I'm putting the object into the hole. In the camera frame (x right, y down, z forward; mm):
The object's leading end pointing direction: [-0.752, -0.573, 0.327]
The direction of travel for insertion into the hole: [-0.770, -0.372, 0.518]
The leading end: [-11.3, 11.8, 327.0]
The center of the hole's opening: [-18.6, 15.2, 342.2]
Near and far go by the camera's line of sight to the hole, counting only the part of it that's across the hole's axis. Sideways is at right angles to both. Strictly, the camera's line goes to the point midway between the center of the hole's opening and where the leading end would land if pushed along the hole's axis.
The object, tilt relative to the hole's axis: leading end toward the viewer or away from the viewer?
toward
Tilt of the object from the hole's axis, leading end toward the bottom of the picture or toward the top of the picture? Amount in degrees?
up, 10 deg
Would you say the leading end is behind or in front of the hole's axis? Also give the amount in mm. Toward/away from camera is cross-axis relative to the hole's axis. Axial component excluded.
in front, 11 mm
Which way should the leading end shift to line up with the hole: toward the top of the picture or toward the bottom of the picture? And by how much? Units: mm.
down, 6 mm
